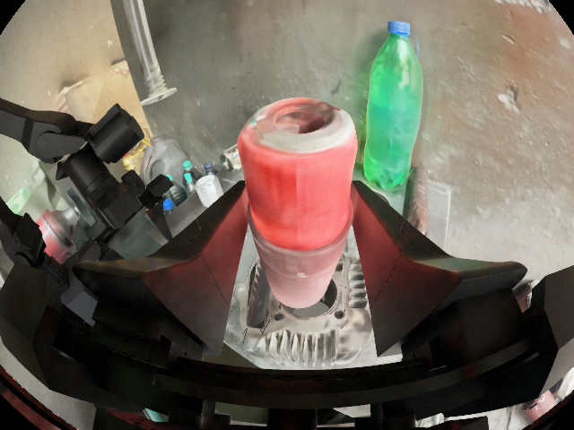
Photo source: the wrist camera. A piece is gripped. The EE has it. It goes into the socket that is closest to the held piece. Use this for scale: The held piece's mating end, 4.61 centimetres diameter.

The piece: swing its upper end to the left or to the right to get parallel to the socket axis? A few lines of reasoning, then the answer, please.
Leading end at (298, 280)
50 mm back along its center line: (299, 252)
If it were straight, that would be at (292, 240)
The difference has a component of 5.5 px to the right
At about 1.63 px/mm, that's 5.5 / 1.63 = 3.4 mm
Its upper end leans asin(3.4 / 50) = 4° that way, so its leading end points to the left
Answer: left
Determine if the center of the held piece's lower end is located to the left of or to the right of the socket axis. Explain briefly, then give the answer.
Leading end at (298, 280), socket at (309, 291)
Gap along the axis ≈ 22.1 mm
Pushed straight in, it lands at (300, 292)
Its miss has a component of 8.3 px to the left
Scale that way ≈ 1.15 px/mm
Offset = 8.3 / 1.15 = 7.2 mm
Answer: left
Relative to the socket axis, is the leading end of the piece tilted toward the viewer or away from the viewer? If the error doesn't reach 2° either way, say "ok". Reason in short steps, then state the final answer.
If it were straight, the piece would be seen about 30° from end-on
It's seen about 19° from end-on
Its upper end leans 30 - 19 = 11° toward the viewer, so its leading end points away from the viewer
Answer: away
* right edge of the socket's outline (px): (336, 287)
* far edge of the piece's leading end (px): (296, 254)
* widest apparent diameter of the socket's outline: 55 px
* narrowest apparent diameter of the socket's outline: 48 px
